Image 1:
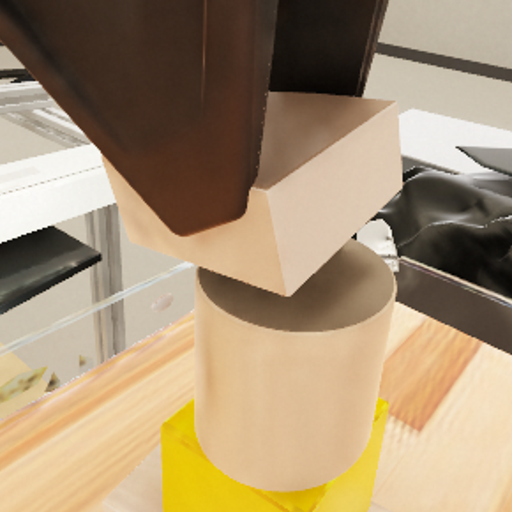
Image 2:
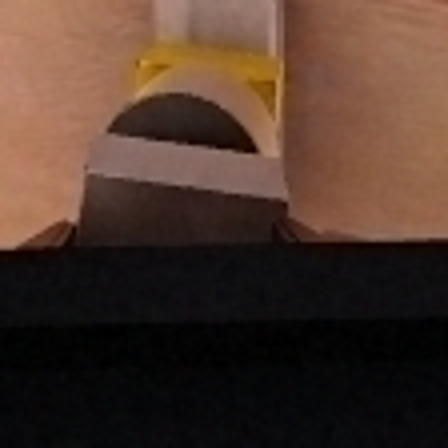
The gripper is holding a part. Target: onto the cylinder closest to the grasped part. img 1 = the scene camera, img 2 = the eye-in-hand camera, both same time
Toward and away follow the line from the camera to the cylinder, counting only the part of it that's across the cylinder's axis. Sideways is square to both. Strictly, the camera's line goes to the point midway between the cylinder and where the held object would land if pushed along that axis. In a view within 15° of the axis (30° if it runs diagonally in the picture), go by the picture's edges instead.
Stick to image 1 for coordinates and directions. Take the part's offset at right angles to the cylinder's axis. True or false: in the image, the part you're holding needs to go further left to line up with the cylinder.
False

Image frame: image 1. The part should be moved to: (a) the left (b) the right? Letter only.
b

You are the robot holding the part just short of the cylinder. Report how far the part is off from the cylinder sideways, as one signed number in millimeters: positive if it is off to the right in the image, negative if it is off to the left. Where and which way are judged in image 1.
-5 mm

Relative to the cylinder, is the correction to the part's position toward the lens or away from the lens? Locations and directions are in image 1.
Toward the lens

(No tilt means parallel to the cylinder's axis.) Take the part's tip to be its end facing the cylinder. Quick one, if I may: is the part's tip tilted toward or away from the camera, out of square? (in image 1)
Away

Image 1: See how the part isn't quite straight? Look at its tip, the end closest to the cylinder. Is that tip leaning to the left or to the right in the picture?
Right
